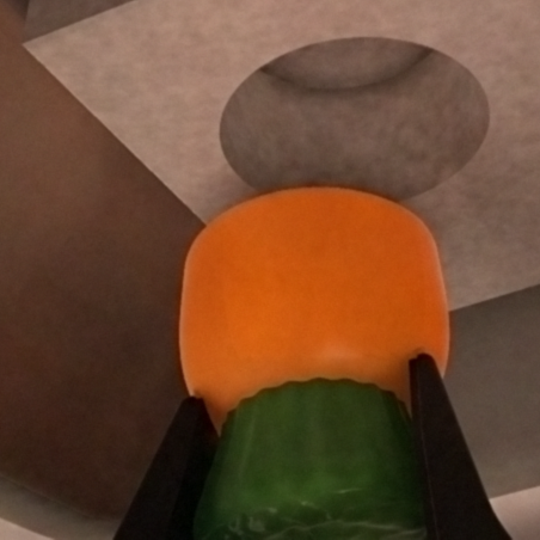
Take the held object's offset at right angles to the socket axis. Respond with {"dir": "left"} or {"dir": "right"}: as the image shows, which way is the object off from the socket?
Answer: {"dir": "left"}

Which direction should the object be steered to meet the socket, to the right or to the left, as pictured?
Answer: It should be steered to the right.

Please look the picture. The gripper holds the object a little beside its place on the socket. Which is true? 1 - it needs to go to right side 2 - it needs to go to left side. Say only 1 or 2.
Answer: 1

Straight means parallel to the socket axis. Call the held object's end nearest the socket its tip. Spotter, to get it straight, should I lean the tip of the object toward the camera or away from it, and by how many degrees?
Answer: Toward the camera, 3°

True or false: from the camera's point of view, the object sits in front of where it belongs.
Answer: False

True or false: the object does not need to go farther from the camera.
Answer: True
